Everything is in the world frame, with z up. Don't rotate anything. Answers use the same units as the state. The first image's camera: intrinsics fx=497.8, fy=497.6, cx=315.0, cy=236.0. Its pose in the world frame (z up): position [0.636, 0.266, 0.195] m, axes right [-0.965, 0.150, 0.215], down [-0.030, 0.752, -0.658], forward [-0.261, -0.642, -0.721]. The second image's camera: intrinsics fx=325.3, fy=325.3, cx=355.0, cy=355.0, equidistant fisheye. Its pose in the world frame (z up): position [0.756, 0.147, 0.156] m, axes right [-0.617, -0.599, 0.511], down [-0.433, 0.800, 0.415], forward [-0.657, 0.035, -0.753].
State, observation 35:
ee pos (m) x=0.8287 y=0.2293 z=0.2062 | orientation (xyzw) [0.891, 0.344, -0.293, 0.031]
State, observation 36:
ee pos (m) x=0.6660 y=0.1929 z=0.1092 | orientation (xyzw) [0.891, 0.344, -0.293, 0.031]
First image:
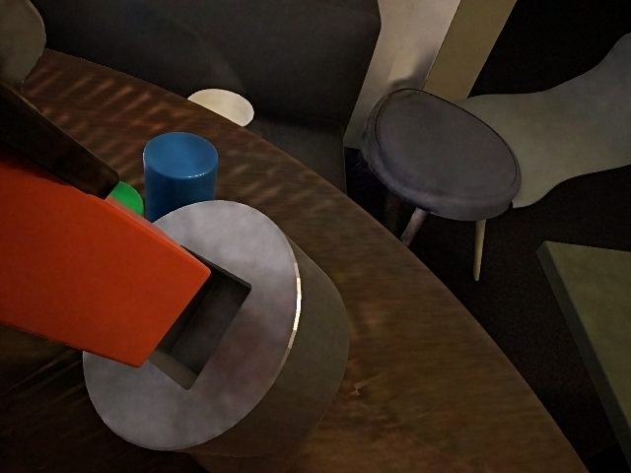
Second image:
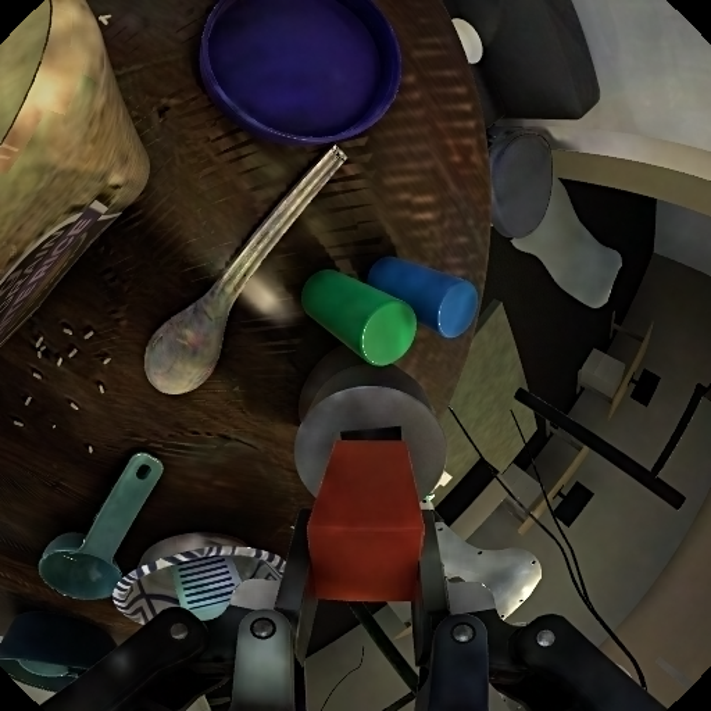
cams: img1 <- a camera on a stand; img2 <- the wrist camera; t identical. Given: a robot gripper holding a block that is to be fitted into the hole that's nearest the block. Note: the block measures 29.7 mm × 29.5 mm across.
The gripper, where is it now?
x=0.6660 y=0.1929 z=0.1092
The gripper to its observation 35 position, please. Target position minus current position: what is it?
x=0.1627 y=0.0364 z=0.0970
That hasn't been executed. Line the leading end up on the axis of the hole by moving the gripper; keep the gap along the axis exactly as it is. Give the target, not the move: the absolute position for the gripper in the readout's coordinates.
x=0.6649 y=0.1947 z=0.1096
